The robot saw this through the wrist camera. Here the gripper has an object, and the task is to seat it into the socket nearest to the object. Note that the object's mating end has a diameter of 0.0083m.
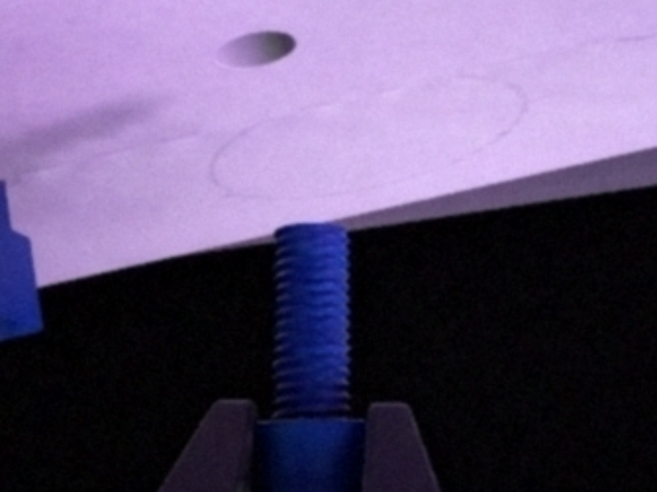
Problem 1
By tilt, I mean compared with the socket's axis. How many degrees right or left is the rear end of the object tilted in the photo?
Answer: 11° left.
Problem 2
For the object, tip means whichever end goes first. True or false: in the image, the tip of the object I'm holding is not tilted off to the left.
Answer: True
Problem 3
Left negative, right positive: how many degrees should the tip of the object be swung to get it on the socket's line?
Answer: -11°
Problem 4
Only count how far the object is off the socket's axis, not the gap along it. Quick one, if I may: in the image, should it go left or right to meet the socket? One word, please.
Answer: left
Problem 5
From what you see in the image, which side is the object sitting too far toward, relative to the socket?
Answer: The right
